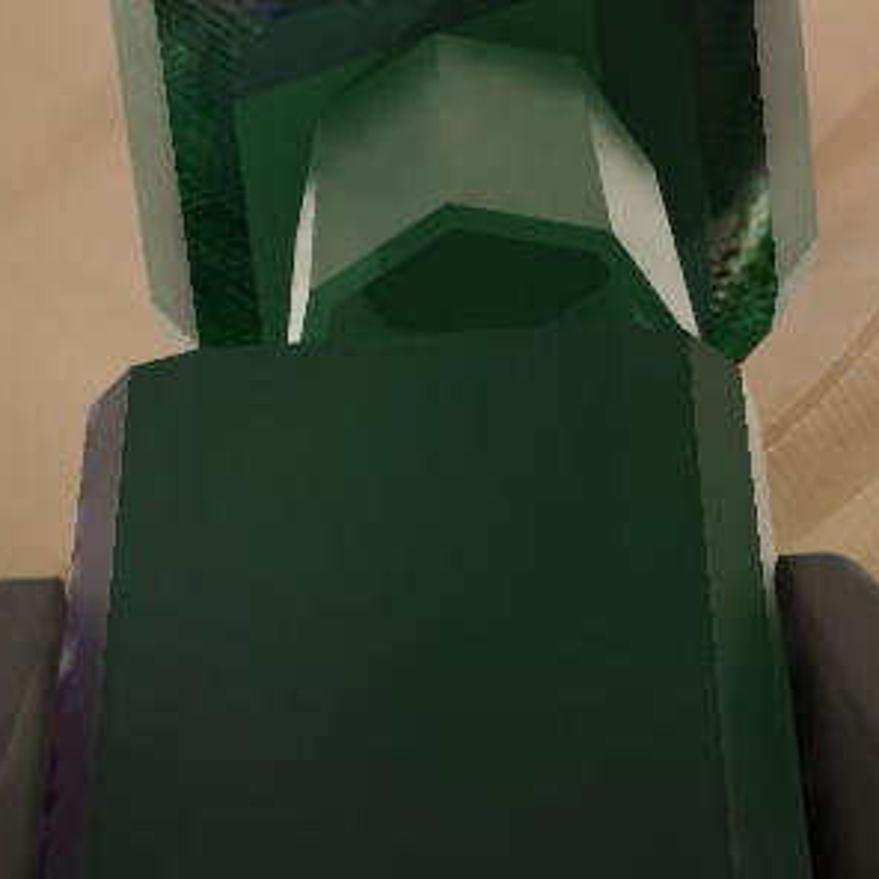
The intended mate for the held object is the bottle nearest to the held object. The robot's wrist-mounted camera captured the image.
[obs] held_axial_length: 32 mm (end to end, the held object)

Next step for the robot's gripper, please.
Swing the held object's tail end 14° towards the camera, pivoting on its leading end. Shift the held object 3.5 mm right and 3.9 mm away from the camera. Then slide it straight on.
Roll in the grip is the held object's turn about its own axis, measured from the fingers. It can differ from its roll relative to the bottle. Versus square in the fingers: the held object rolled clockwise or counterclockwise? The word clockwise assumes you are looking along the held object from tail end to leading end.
counterclockwise
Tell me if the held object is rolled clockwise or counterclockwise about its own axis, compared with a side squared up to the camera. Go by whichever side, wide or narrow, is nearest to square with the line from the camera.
counterclockwise
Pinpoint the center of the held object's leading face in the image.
(434, 586)
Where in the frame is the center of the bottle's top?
(492, 402)
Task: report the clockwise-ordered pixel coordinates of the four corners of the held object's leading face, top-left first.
(61, 357), (755, 312), (776, 797), (148, 830)
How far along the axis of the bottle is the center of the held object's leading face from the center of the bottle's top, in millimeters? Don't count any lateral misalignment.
26.4 mm
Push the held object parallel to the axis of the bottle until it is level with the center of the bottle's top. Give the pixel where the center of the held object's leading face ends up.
(424, 341)
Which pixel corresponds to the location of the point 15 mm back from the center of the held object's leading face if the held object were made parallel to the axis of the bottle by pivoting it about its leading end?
(441, 778)
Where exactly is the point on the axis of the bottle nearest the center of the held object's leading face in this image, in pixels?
(515, 659)
